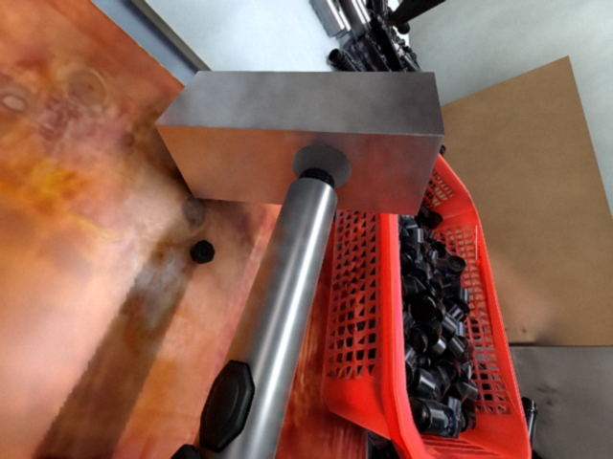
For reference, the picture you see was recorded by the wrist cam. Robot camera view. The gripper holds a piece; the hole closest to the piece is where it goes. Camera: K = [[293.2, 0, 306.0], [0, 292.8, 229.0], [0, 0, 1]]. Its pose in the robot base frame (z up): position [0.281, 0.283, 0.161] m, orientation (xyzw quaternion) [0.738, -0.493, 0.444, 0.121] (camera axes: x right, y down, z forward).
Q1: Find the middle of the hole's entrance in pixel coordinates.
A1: [321, 168]

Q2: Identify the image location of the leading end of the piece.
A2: [317, 179]

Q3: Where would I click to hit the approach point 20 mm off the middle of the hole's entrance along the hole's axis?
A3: [315, 196]

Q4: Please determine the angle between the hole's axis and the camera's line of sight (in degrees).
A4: 42

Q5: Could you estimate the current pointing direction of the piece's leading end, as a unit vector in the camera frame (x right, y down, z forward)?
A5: [0.24, -0.81, 0.53]

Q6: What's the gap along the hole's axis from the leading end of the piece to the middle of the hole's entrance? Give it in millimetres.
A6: 3 mm

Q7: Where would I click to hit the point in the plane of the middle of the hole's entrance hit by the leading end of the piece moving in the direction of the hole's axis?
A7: [318, 175]

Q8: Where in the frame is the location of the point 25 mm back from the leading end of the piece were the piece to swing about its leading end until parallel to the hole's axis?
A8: [309, 215]

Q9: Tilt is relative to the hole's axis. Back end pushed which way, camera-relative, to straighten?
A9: Toward the camera.

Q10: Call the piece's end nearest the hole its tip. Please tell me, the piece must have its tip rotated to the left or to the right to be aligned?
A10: To the left.

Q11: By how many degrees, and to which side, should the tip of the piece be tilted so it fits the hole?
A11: 4° to the left

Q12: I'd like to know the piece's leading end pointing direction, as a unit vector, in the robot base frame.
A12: [0.99, -0.09, 0.09]

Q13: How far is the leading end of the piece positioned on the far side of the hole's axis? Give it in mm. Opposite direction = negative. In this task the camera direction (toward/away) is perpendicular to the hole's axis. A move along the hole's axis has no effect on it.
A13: +5

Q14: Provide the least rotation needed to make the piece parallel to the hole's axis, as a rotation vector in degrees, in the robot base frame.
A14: [0, 5, 0]

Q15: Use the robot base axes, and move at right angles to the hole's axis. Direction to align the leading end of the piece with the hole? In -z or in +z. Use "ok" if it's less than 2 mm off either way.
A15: +z

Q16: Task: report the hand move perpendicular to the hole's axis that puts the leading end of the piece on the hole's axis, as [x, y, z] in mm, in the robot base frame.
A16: [0.3, 3.1, 4.1]
